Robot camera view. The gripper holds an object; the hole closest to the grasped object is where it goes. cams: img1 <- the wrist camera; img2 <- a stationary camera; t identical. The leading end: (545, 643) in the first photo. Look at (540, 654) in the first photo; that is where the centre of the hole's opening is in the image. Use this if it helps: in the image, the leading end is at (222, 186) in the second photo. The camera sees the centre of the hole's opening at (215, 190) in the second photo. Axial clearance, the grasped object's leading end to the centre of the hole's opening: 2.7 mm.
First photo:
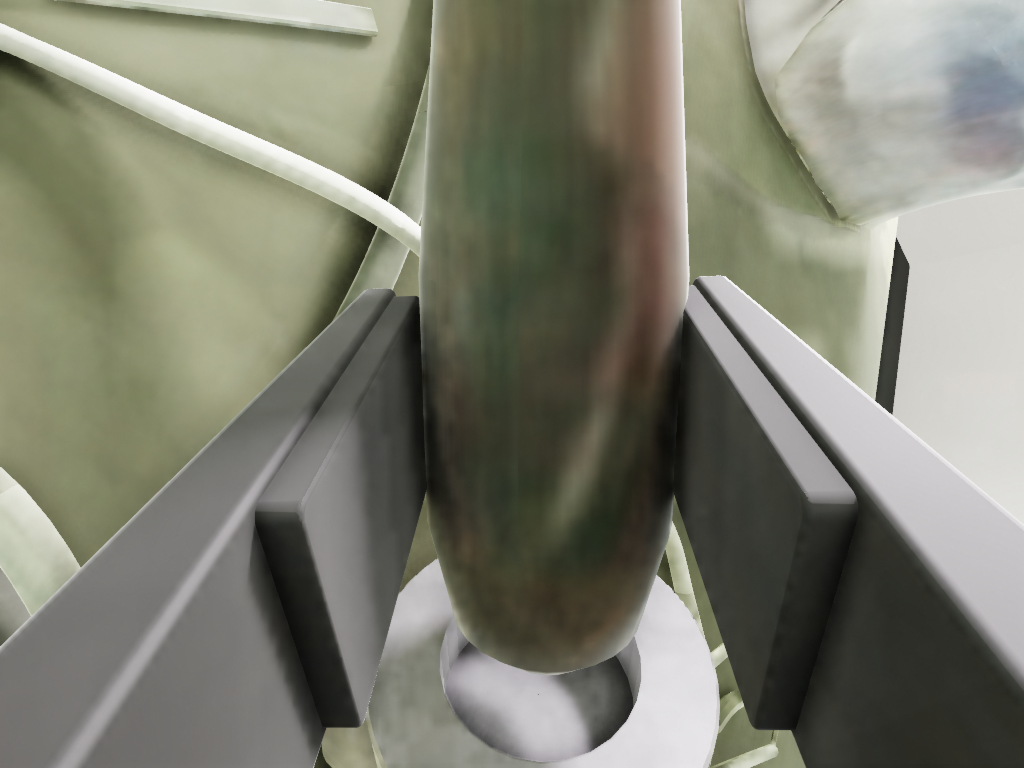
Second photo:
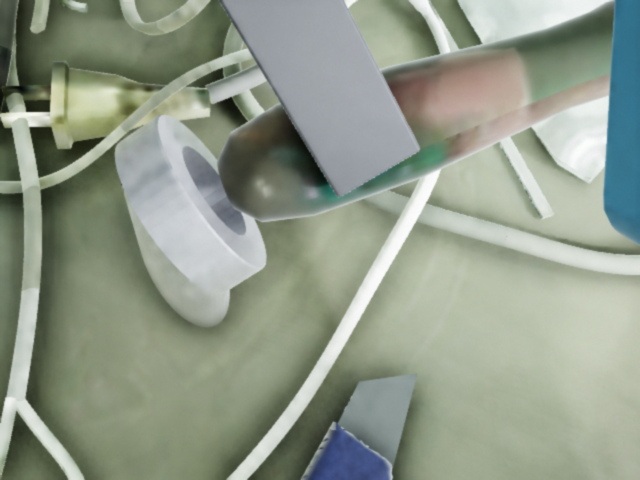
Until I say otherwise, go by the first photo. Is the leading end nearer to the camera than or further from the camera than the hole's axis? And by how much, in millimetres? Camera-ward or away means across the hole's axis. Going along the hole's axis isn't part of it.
Nearer, 0.1 mm

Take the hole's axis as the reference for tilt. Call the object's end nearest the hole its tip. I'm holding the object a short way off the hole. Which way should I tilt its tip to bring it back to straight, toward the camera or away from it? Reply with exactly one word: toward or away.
away
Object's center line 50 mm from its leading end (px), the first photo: (551, 297)
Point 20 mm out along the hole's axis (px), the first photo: (543, 559)
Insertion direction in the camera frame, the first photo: [0.00, 0.86, 0.52]
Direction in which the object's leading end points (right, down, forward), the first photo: [0.00, 0.96, 0.28]
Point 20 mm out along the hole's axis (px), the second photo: (274, 151)
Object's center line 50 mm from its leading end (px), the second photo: (394, 126)
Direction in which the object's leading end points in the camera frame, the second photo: [-0.95, 0.32, 0.05]
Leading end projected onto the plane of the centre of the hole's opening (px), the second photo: (214, 191)
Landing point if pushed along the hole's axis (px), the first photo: (544, 654)

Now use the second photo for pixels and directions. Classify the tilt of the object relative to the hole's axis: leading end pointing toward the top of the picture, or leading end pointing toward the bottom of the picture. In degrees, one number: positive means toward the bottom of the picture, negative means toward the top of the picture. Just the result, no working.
-14.1

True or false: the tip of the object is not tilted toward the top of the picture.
False
